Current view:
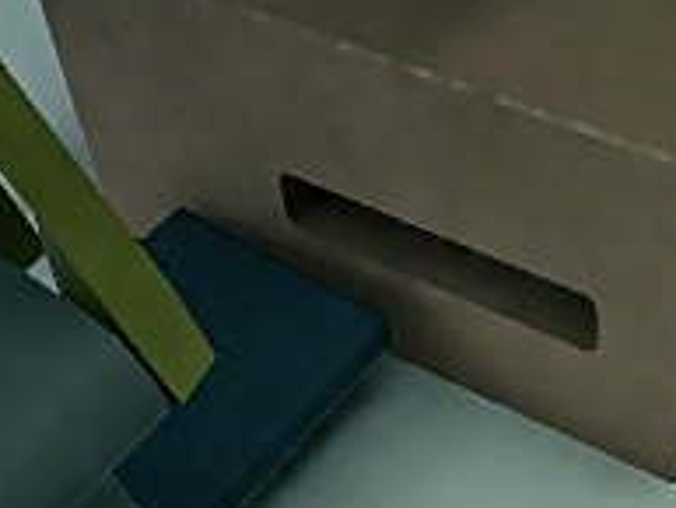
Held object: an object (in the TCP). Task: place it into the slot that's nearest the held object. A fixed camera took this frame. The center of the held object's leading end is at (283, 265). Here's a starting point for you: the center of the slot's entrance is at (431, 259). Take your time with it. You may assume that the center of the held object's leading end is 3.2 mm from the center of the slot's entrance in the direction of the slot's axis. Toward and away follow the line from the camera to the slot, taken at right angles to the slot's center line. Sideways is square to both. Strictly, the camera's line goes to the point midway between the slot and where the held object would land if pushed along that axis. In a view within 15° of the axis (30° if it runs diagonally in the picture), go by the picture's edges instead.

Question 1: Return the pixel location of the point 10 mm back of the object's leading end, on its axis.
(229, 319)

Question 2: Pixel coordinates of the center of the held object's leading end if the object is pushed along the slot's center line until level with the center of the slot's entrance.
(298, 250)

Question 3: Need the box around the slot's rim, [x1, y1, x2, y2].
[277, 169, 598, 357]

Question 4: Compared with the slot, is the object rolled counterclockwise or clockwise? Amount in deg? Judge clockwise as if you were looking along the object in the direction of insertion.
7° counterclockwise

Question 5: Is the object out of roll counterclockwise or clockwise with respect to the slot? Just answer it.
Counterclockwise

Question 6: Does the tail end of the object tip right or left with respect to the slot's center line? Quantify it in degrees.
2° left

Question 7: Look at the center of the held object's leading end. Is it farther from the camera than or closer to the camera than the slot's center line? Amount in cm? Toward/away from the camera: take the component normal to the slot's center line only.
1.94 cm farther

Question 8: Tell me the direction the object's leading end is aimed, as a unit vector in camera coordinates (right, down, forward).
[0.63, -0.62, 0.46]

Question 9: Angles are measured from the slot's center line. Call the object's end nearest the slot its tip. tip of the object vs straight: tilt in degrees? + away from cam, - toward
-10°

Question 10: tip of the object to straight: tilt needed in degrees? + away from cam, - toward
+10°
